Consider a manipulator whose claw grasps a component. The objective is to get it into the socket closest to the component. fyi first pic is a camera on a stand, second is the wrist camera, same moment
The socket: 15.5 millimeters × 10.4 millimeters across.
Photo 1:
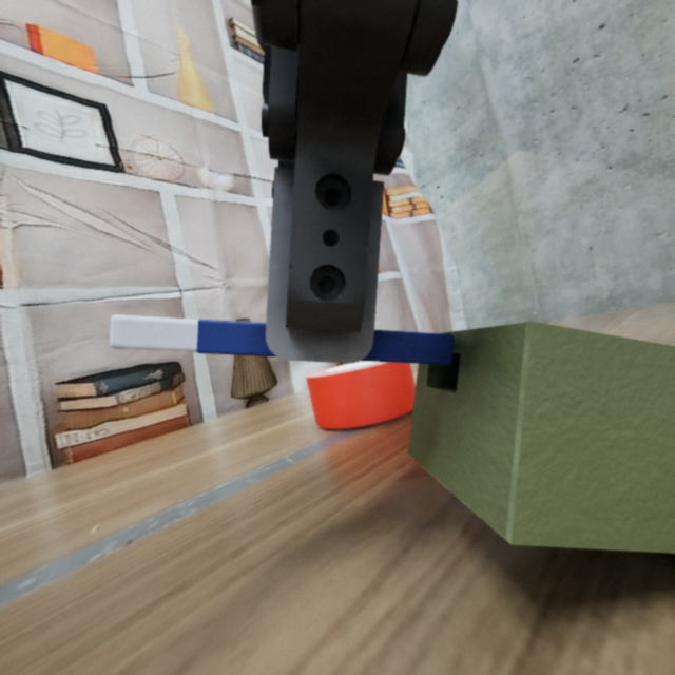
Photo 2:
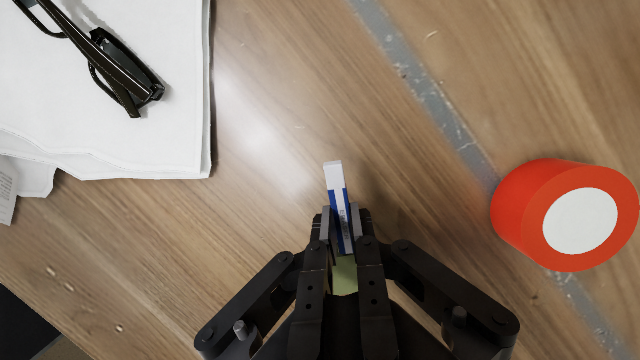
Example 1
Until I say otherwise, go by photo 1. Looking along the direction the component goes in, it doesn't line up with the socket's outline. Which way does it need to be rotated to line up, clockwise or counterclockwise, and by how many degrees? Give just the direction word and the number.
counterclockwise 5
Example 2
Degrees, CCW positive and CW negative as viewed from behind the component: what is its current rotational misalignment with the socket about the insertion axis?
-5°
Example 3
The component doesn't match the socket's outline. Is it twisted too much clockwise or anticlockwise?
clockwise
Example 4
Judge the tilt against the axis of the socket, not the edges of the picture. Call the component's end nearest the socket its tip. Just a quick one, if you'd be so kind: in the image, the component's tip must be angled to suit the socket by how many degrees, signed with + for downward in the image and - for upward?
+5°
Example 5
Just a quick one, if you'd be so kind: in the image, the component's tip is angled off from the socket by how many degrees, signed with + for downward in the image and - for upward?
-5°
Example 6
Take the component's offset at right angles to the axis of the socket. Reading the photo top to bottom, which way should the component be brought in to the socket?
Toward the bottom
